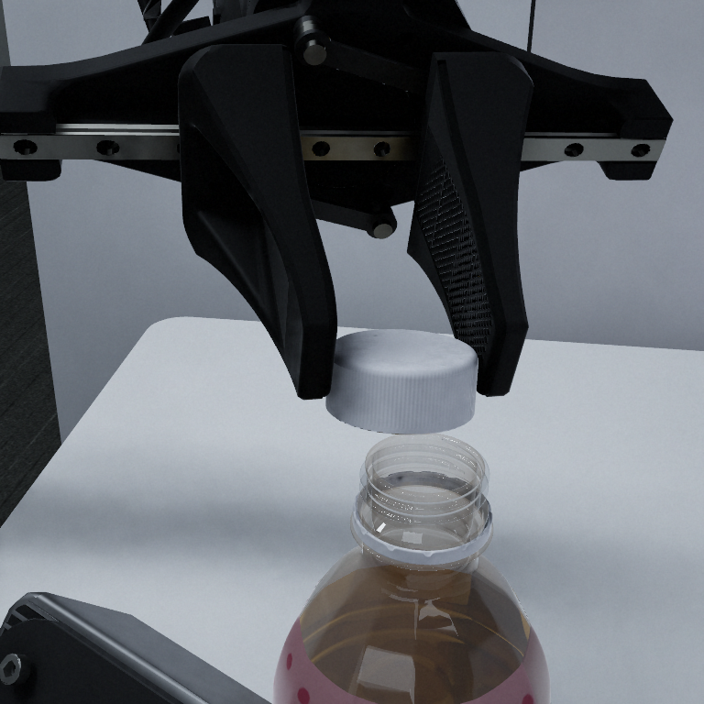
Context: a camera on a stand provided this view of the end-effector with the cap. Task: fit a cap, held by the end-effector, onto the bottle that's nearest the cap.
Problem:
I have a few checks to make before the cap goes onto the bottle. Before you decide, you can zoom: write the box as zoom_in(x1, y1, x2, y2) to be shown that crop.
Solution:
zoom_in(270, 300, 570, 600)
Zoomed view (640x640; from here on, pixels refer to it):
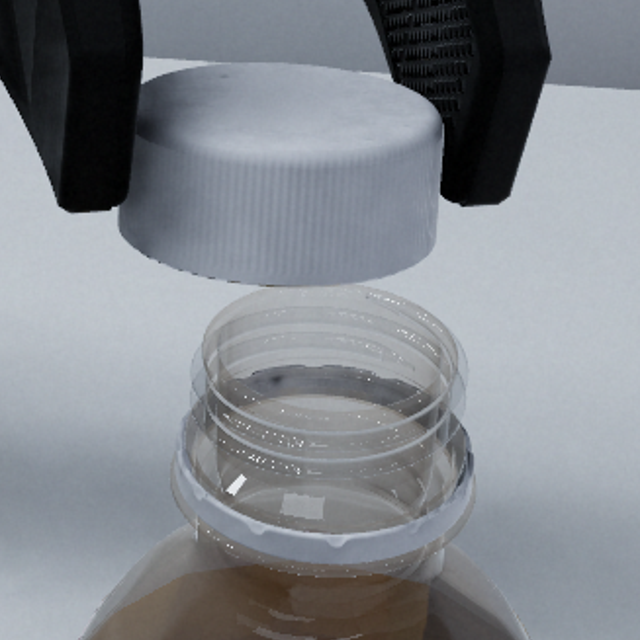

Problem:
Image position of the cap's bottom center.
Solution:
(276, 230)

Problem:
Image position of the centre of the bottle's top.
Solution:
(332, 344)

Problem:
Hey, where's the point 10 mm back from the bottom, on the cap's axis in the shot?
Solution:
(281, 130)

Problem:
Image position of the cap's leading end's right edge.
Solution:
(435, 240)

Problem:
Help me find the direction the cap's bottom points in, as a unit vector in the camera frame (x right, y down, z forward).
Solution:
[-0.04, 0.96, 0.29]

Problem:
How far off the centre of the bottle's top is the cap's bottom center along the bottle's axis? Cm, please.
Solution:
1.22 cm

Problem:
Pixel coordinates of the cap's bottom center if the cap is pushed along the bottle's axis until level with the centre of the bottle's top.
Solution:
(271, 338)

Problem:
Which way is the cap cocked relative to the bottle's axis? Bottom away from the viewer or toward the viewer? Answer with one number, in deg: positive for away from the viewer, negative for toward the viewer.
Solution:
-9.6

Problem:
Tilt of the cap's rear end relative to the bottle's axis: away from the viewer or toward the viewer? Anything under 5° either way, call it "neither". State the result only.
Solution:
Away
